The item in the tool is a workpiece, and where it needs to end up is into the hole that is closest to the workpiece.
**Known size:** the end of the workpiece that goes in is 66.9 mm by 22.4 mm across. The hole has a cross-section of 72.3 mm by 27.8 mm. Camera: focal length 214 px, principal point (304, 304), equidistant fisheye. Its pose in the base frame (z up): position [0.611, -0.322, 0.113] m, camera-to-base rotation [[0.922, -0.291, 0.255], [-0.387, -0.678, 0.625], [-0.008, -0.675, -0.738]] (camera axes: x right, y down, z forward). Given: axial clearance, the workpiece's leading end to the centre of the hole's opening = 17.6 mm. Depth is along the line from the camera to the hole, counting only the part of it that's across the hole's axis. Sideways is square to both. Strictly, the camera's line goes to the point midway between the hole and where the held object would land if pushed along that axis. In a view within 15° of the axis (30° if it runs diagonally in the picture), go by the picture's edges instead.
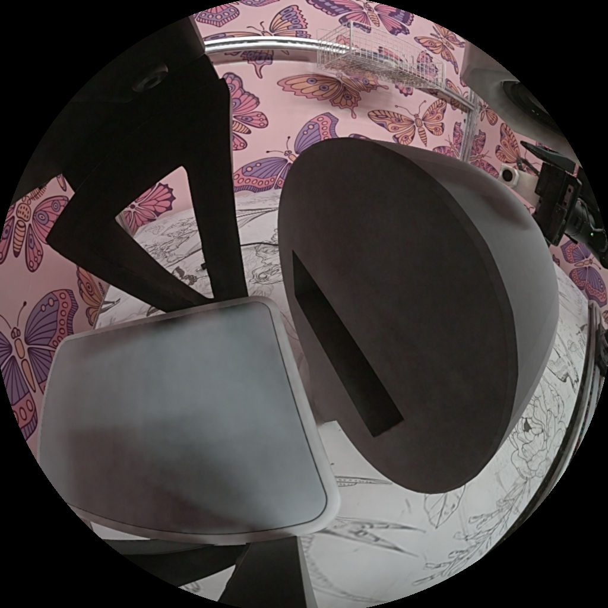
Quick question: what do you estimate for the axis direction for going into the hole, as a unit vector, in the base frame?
[1.00, 0.00, 0.00]
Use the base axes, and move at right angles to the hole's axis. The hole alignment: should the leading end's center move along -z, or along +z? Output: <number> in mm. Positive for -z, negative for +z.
2
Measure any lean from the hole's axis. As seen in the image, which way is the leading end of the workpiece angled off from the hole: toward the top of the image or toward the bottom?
bottom
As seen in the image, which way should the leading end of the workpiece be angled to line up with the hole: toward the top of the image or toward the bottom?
top
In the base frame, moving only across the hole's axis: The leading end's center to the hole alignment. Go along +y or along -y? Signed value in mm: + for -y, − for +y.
-17
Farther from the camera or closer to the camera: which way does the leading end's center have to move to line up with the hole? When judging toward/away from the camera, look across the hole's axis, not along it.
farther
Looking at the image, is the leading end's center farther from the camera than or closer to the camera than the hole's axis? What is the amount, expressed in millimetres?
closer, 8 mm
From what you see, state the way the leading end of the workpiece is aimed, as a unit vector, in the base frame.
[0.99, -0.11, -0.05]
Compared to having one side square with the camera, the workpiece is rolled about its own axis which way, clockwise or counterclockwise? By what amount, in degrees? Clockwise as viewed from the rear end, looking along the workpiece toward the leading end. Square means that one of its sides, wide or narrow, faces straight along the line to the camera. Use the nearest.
counterclockwise, 16°
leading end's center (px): (302, 399)
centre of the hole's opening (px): (331, 338)
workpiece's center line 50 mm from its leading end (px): (142, 423)
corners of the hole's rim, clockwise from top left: (292, 248), (406, 423), (373, 438), (294, 296)
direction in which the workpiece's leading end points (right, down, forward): [0.96, -0.18, 0.22]
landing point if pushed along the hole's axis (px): (356, 376)
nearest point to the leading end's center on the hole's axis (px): (282, 355)
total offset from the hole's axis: 17 mm
